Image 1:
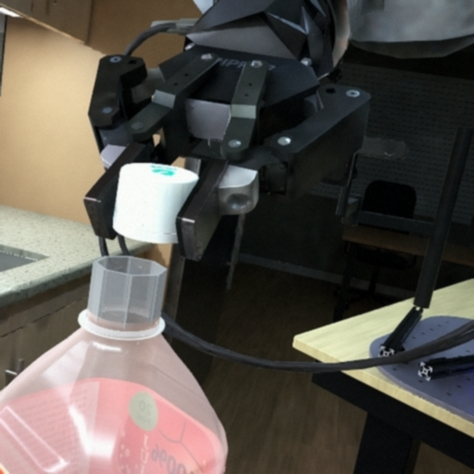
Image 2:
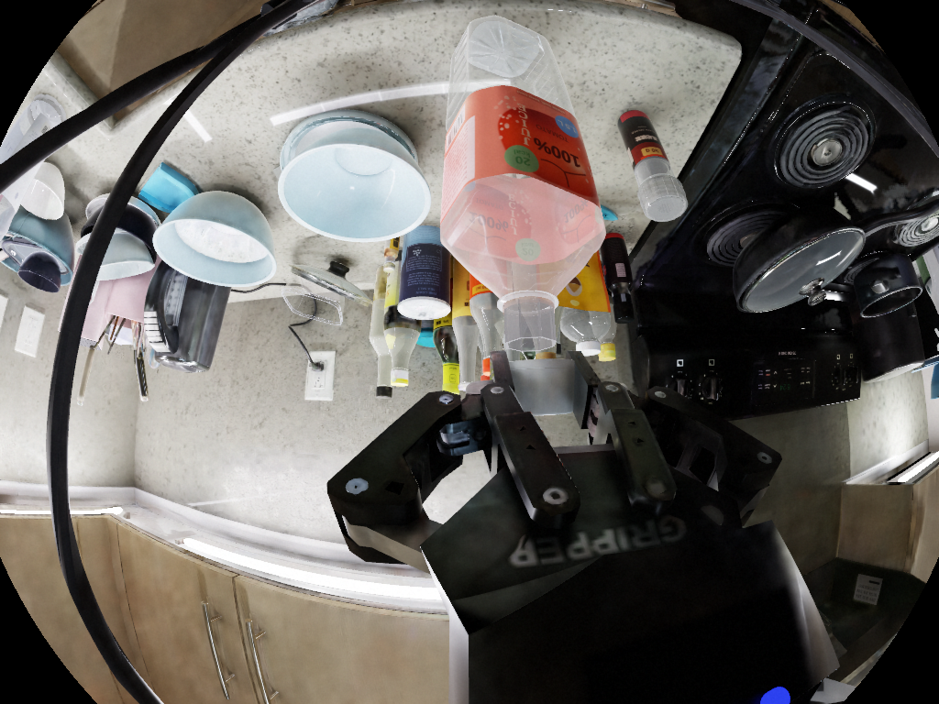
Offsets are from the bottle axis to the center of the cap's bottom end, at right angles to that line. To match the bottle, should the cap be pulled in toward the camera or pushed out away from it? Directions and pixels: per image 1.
Pulled in
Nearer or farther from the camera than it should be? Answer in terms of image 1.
farther
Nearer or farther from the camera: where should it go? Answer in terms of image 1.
nearer
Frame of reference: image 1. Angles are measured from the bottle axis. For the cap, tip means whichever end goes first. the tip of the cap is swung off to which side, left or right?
right
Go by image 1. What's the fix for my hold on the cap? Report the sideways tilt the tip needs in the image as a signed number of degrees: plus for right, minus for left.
-2°
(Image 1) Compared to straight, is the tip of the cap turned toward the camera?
No
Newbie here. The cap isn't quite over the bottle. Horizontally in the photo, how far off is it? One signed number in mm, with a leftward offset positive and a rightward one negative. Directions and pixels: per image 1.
-7 mm
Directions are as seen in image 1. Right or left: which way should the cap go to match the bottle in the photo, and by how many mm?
Left, 7 mm
